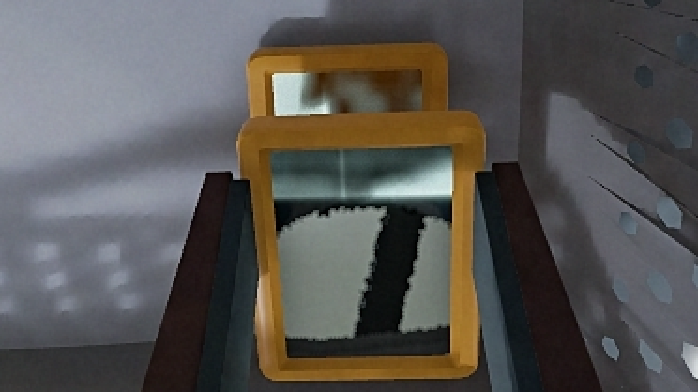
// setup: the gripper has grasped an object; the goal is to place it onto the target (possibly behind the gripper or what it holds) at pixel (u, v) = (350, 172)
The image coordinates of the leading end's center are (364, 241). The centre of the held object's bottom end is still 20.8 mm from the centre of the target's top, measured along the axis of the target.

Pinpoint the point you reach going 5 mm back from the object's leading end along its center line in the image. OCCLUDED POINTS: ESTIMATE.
(364, 257)

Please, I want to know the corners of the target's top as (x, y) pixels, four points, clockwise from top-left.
(244, 55), (449, 48), (447, 278), (261, 283)

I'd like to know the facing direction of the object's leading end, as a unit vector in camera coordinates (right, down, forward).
[0.03, -0.34, 0.94]

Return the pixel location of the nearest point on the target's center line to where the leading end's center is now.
(351, 217)

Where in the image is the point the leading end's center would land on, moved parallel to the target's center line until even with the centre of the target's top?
(361, 193)

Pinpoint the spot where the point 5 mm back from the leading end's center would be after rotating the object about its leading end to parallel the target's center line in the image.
(365, 255)

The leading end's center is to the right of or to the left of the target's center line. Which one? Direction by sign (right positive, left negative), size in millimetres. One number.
2.1

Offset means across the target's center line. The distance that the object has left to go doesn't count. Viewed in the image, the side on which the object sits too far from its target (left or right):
Right

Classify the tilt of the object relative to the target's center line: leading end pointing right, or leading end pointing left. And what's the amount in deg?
right, 1°

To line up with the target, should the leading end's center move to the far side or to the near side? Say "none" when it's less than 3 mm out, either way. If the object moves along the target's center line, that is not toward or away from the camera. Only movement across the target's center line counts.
near side

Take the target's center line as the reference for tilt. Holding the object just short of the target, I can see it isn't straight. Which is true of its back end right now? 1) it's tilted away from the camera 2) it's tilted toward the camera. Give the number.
1

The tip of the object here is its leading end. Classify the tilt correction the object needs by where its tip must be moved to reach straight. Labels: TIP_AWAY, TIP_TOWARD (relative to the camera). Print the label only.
TIP_AWAY

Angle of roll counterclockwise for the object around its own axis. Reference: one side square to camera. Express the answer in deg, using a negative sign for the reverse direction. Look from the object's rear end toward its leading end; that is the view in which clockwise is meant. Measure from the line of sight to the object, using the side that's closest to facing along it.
1
